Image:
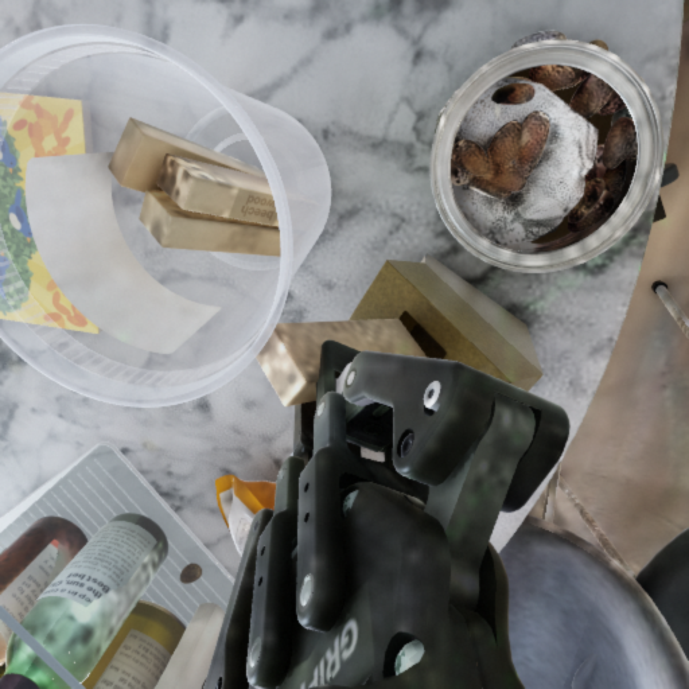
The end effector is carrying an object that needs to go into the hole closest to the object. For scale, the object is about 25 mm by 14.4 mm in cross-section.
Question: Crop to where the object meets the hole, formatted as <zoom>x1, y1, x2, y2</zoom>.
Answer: <zoom>200, 180, 510, 490</zoom>
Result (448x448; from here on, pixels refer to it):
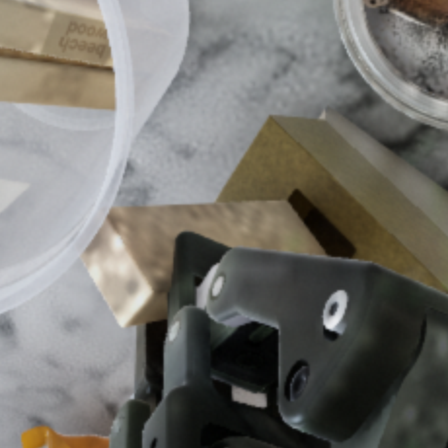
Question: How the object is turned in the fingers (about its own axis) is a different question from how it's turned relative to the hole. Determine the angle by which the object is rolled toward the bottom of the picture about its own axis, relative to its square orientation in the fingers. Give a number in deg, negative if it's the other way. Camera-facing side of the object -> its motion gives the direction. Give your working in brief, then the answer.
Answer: Across its leading end, its midline runs from [272, 214] to [319, 279]
Square in the fingers, that would run from [269, 219] to [323, 275]
So it's rolled about 9° toward the bottom of the picture
Answer: 9
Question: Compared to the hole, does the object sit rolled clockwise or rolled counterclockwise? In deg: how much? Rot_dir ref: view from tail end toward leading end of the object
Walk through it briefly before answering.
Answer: Across its leading end, its midline runs from [272, 214] to [319, 279]
Matched to the hole, that would run from [269, 218] to [323, 275]
So it's rolled about 8° clockwise
Answer: 8° clockwise
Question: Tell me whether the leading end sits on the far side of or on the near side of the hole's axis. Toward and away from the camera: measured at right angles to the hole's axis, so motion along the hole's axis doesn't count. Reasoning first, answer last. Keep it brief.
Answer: Leading end at [295, 246], hole at [310, 239]
Gap along the axis ≈ 4.7 mm
Pushed straight in, it lands at [304, 245]
Its miss has a component of 6.2 px to the far side
Scale that way ≈ 2.79 px/mm
Offset = 6.2 / 2.79 = 2.2 mm
Answer: Far side
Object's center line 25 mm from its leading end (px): [243, 252]
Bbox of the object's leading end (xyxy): [258, 198, 335, 294]
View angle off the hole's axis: 34°
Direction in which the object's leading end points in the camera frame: [0.65, -0.06, 0.76]
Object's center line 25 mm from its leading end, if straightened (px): [243, 252]
